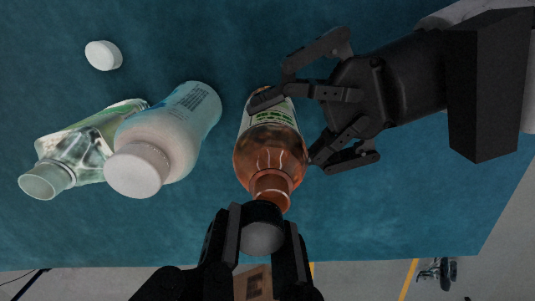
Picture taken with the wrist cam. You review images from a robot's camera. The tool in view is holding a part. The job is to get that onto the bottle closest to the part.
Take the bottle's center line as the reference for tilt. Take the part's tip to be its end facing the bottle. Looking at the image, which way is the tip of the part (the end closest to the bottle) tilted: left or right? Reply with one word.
left
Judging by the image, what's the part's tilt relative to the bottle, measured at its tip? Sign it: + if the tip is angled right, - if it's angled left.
-4°
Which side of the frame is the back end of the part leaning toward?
Right
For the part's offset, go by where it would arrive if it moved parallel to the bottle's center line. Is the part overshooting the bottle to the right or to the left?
left
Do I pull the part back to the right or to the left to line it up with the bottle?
right
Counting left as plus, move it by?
-8.0 mm
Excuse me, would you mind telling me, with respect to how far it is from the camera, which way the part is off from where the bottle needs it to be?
Too far from the camera
